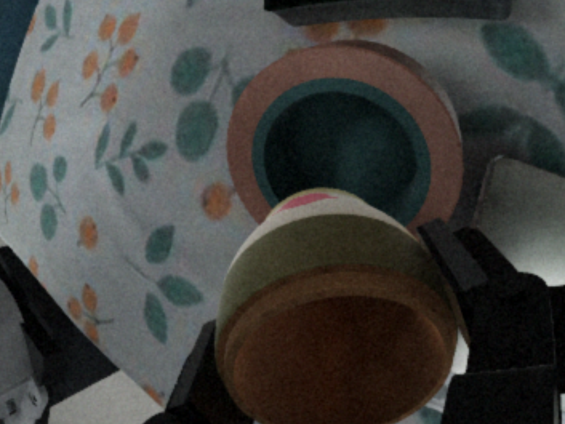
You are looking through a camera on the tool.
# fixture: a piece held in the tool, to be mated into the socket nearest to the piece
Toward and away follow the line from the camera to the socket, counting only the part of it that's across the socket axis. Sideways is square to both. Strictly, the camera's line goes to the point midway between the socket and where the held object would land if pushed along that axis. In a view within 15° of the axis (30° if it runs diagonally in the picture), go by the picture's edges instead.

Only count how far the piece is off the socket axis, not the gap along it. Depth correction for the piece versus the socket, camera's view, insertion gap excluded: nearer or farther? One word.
nearer
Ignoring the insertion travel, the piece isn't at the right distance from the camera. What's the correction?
Bring it closer to the camera.
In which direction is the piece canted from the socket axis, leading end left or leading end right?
left
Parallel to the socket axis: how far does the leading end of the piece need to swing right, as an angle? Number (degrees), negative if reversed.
18
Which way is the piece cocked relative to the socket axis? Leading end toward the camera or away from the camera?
away
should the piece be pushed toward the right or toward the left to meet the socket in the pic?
toward the left
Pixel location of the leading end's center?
(321, 243)
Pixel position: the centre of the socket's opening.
(337, 168)
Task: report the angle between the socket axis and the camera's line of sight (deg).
26 degrees
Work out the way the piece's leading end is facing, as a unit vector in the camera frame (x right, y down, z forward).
[-0.07, -0.65, 0.75]
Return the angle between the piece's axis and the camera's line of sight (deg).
32 degrees
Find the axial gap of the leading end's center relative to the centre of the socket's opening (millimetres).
29.7 mm
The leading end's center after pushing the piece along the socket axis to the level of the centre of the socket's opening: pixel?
(342, 202)
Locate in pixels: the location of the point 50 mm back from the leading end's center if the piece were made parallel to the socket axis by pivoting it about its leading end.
(264, 358)
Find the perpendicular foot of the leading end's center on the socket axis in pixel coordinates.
(314, 204)
